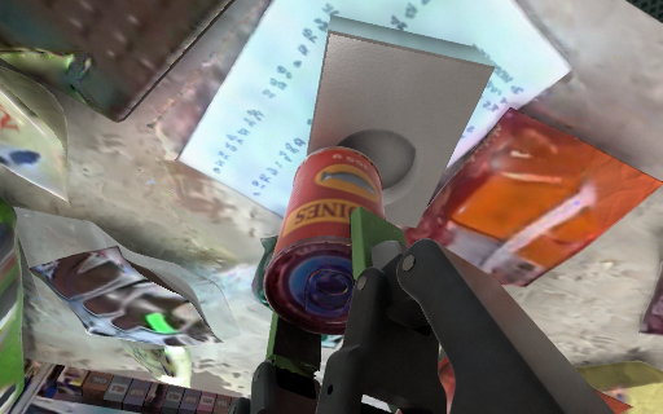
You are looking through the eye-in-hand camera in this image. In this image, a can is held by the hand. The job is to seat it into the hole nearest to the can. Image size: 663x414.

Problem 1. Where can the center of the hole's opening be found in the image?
(372, 171)
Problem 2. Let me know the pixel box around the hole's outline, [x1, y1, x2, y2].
[326, 129, 419, 207]
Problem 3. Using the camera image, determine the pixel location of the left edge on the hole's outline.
(326, 174)
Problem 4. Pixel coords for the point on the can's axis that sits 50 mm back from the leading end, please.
(333, 238)
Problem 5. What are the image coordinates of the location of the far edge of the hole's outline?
(372, 207)
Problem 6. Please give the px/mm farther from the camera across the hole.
1.4
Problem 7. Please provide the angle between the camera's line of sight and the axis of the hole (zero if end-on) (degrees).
34 deg
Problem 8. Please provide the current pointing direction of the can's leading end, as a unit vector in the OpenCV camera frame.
[0.06, -0.54, 0.84]
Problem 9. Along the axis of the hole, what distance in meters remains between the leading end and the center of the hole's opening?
0.0035 m
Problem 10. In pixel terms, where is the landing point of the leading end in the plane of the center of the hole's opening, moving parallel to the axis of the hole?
(337, 184)
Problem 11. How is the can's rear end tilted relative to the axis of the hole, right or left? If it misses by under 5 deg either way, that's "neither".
neither
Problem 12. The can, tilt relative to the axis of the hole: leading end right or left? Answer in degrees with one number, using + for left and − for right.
-2
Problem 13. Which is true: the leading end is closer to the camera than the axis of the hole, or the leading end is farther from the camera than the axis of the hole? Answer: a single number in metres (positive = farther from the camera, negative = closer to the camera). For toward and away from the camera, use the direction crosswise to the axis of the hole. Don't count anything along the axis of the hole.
0.0082
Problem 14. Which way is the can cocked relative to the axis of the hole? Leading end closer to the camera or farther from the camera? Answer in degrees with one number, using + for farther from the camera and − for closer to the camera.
7
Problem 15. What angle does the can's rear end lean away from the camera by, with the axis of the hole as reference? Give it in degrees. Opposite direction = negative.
-7
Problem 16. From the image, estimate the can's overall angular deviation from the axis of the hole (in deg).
7 deg
